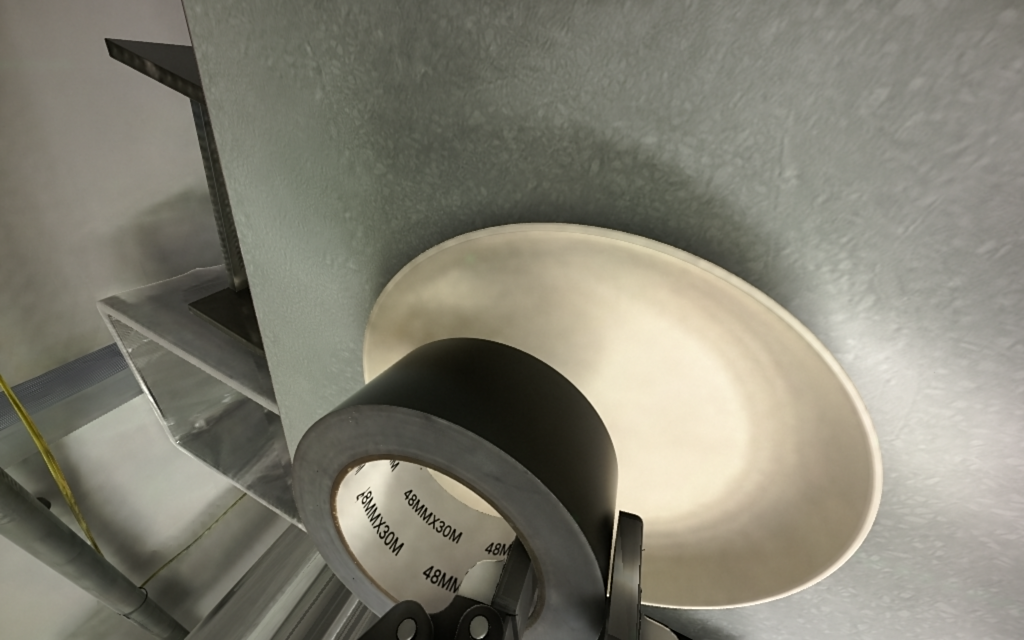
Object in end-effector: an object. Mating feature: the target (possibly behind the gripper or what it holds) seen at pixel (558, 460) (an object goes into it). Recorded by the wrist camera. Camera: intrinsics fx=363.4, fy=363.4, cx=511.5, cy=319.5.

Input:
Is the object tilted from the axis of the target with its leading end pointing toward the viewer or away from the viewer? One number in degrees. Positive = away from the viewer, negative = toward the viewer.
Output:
+10
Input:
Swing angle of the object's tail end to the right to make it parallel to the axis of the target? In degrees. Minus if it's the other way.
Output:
-1
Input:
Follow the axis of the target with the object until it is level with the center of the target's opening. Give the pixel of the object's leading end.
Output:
(509, 413)
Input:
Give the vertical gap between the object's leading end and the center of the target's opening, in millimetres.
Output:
26.6 mm
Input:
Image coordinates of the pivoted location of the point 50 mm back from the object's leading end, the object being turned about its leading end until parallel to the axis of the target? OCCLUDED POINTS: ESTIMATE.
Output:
(424, 564)
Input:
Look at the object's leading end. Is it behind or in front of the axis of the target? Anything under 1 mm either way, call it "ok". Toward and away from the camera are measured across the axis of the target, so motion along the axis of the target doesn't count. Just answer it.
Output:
in front
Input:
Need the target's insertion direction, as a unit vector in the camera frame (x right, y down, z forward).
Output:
[0.38, -0.49, 0.78]
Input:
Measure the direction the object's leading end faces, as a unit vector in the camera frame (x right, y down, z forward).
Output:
[0.32, -0.35, 0.88]
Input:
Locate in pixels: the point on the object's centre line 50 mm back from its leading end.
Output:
(429, 553)
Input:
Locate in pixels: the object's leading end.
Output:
(486, 453)
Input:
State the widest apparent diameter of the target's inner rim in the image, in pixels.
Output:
527 px
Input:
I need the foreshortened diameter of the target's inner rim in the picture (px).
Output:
337 px
